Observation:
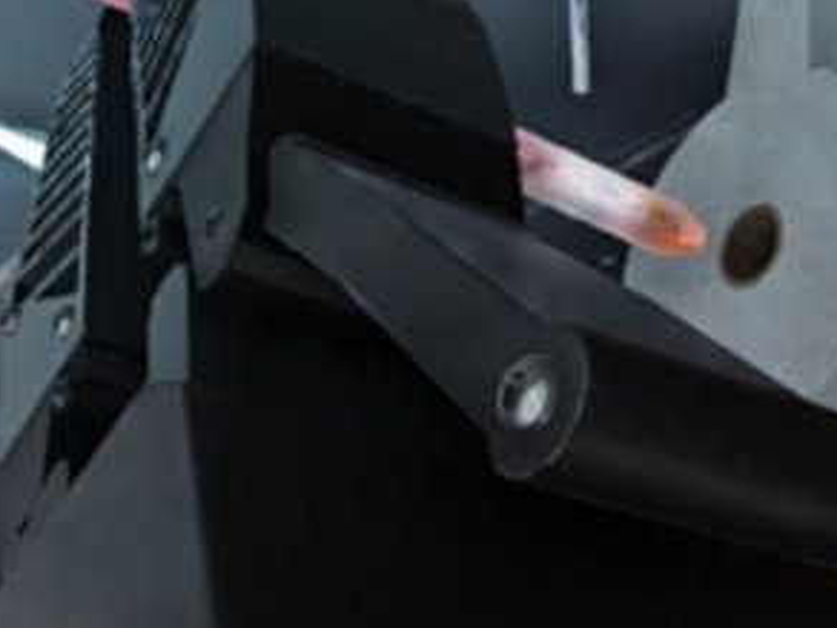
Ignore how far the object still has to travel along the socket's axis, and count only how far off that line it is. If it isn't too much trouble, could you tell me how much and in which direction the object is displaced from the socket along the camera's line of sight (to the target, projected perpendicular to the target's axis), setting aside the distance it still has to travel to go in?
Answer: 3.4 mm away from the camera

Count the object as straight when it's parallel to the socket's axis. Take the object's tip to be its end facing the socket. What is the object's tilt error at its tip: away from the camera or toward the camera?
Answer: The tip is off by 10.1° toward the camera.

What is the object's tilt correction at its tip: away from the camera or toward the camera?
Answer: The tip needs 10.1° away from the camera.

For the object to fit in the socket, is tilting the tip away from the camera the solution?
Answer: Yes

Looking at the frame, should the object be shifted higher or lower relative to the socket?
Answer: Higher

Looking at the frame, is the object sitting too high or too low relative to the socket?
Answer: Too low

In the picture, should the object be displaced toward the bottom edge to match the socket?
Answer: No
